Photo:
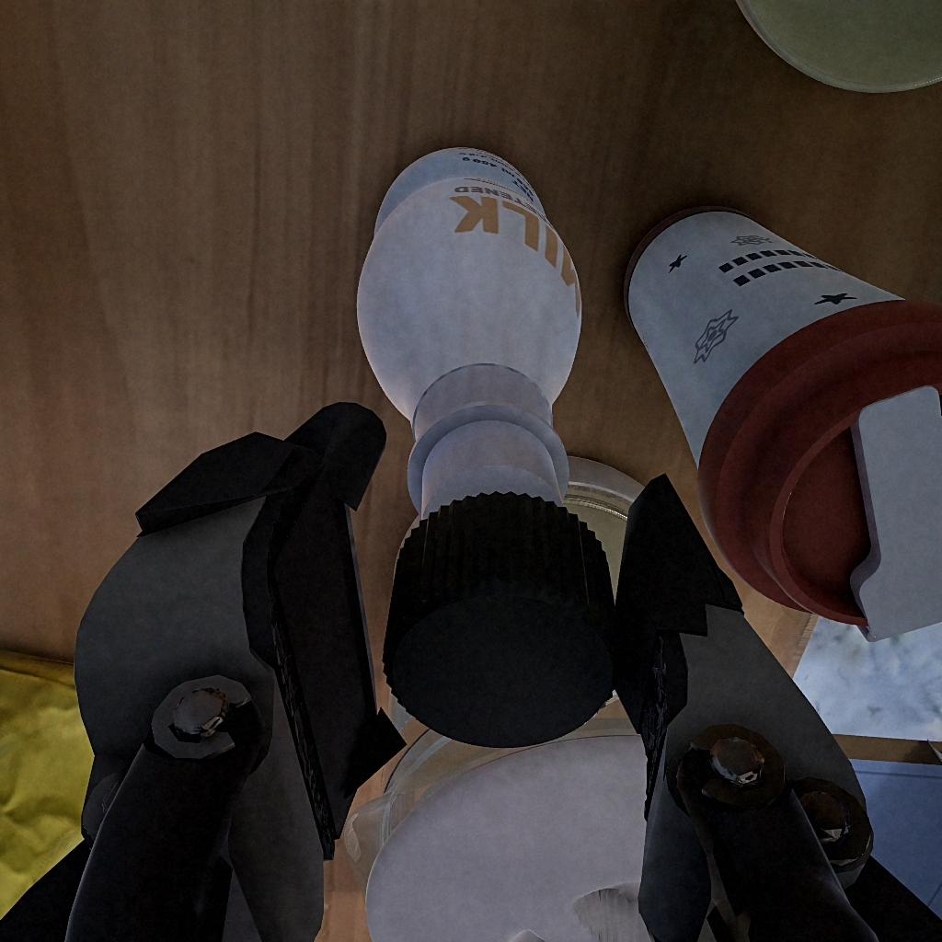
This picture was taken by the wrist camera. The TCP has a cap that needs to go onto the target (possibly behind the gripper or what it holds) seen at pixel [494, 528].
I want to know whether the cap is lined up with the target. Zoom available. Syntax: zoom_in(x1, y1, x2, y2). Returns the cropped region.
zoom_in(270, 260, 720, 710)
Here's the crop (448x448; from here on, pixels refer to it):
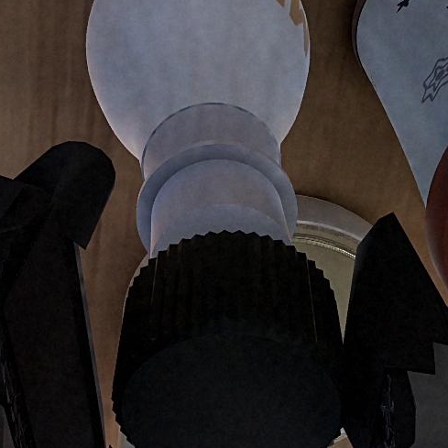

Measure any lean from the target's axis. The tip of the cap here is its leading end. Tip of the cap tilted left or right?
Right

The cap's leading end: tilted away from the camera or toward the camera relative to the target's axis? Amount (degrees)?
toward, 4 degrees

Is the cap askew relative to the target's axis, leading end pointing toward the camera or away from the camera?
toward

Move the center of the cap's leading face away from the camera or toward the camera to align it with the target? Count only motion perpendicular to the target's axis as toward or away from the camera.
away
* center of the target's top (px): [222, 267]
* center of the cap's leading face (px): [230, 315]
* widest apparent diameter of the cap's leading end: 211 px
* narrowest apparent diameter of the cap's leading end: 159 px
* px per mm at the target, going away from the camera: 4.7
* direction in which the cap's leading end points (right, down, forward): [0.03, -0.56, 0.83]
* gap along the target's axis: 25 mm
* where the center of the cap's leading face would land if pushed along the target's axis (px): [220, 229]
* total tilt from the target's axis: 6 degrees
